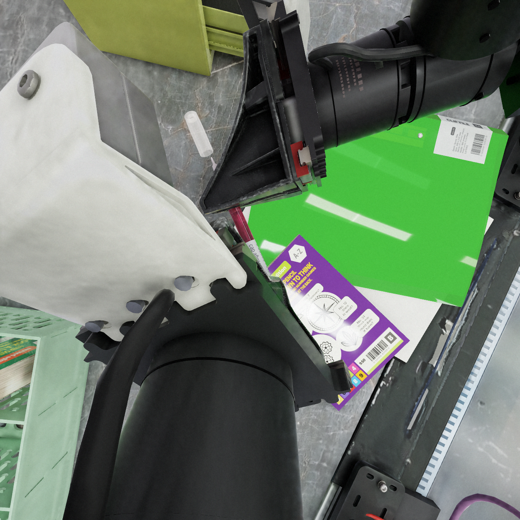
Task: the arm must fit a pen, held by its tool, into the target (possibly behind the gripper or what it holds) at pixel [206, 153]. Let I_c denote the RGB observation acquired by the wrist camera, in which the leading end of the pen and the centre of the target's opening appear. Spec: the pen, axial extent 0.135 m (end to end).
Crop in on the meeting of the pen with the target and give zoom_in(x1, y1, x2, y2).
zoom_in(160, 100, 260, 200)
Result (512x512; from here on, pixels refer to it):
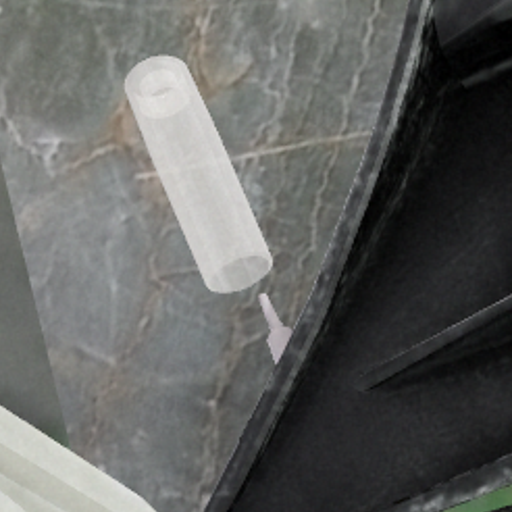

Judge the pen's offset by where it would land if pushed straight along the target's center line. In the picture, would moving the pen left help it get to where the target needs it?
Yes

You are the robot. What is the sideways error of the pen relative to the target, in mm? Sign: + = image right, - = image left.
+1.9 mm

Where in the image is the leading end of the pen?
[262, 295]

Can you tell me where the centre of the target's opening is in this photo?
[240, 274]

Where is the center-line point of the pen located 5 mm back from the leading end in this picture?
[274, 323]

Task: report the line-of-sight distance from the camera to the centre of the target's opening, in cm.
22.5 cm

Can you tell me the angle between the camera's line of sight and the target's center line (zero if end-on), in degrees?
65

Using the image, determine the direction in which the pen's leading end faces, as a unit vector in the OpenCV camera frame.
[-0.41, -0.91, 0.02]

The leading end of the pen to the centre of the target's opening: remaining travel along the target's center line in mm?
4.1 mm

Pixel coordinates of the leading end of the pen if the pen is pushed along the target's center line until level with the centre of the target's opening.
[252, 272]
